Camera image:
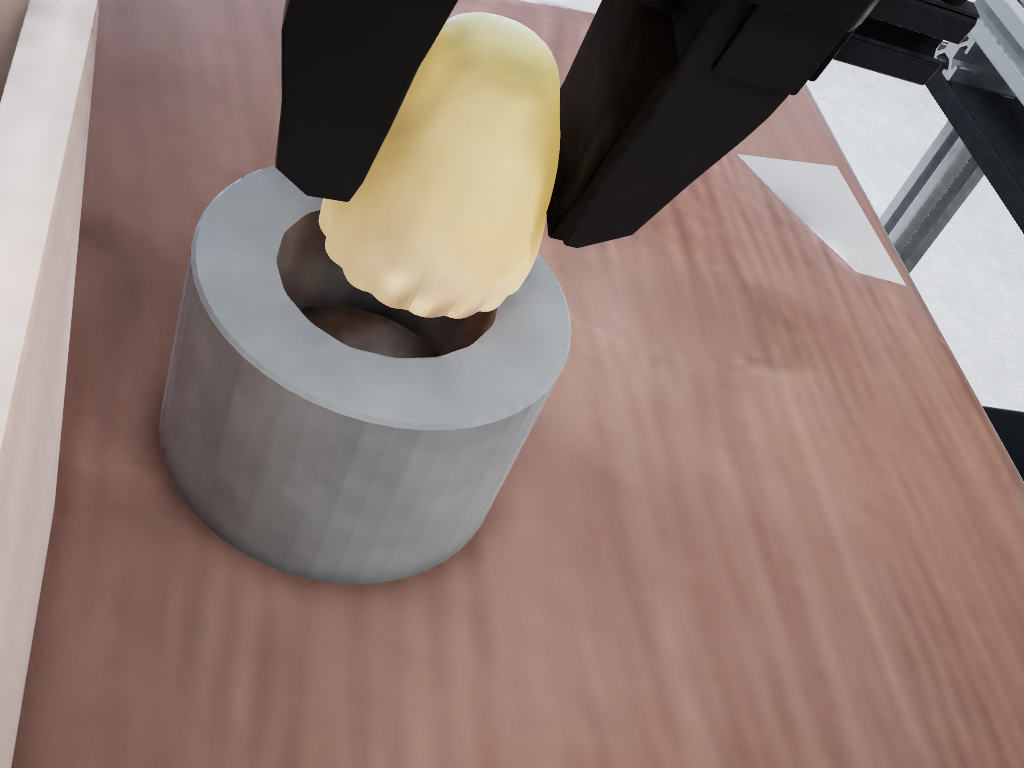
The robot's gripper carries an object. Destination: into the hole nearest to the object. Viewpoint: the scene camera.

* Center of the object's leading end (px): (422, 245)
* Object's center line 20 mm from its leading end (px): (466, 142)
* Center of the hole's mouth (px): (391, 278)
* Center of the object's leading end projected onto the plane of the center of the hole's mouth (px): (415, 265)
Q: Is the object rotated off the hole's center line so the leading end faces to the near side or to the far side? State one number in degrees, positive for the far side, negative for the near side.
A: +4
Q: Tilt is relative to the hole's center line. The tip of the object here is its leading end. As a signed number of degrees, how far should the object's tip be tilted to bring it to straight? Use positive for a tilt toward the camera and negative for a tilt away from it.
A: +4°
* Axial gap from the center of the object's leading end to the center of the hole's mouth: 4.1 mm
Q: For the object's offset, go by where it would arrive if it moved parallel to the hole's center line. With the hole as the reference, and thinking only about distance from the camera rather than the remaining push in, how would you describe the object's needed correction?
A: Closer to the camera
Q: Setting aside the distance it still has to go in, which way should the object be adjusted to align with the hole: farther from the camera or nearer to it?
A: Nearer
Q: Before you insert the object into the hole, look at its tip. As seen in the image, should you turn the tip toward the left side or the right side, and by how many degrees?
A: The right side, 2 degrees
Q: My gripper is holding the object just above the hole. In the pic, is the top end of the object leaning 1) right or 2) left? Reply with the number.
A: 1
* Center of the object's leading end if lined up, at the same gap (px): (398, 257)
